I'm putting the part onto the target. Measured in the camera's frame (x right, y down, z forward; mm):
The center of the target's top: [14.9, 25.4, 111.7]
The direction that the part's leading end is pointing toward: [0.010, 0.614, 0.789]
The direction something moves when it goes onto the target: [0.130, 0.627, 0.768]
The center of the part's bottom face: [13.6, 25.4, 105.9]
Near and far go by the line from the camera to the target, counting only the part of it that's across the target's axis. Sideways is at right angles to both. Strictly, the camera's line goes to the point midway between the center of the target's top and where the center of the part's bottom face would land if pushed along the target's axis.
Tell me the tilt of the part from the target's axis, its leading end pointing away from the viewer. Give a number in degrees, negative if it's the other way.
1
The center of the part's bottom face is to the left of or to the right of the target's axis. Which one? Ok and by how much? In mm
Left, 1 mm
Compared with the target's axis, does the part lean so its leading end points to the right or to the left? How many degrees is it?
Left, 7 degrees
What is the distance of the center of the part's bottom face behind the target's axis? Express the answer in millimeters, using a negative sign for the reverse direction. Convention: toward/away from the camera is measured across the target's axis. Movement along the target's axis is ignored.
-4
